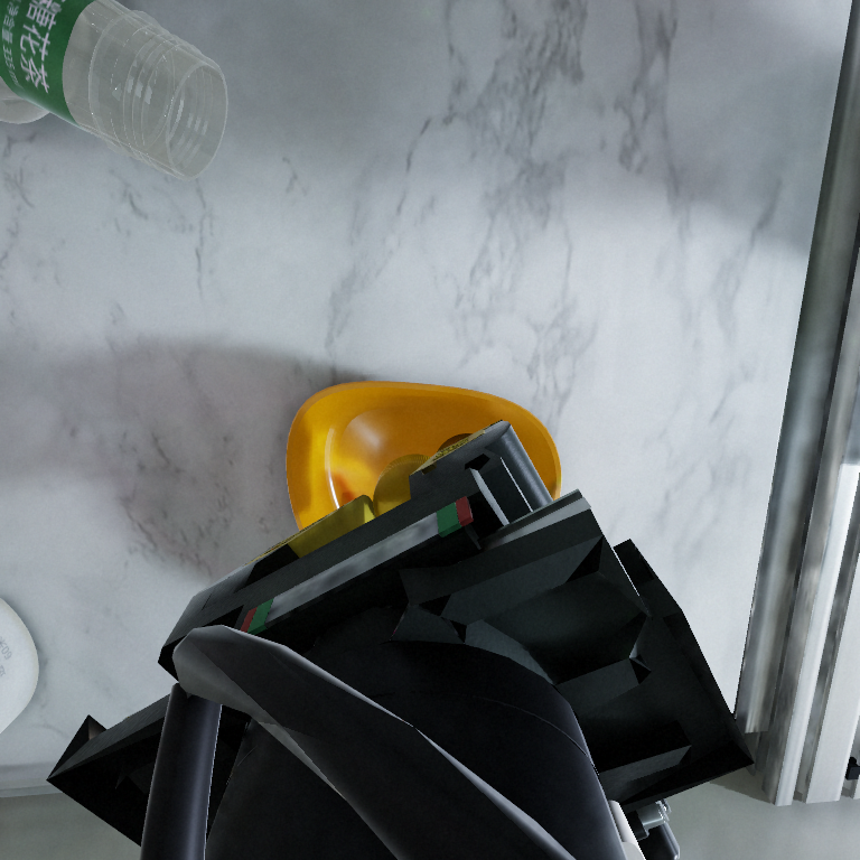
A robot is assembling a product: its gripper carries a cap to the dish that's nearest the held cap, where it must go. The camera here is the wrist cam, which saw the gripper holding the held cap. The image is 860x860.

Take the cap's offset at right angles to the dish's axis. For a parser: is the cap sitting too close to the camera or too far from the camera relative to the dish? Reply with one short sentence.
It is too close to the camera.

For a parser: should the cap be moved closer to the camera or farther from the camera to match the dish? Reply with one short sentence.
It should be moved farther from the camera.

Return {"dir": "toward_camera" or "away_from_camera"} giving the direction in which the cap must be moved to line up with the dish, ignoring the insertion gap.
{"dir": "away_from_camera"}

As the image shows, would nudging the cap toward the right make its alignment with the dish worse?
No

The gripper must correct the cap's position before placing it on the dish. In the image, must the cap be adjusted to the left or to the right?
To the right

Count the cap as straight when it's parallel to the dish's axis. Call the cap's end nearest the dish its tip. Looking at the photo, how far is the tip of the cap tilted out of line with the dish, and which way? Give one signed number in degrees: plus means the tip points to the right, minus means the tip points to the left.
5.3°

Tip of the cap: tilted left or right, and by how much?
Right by 5.3°
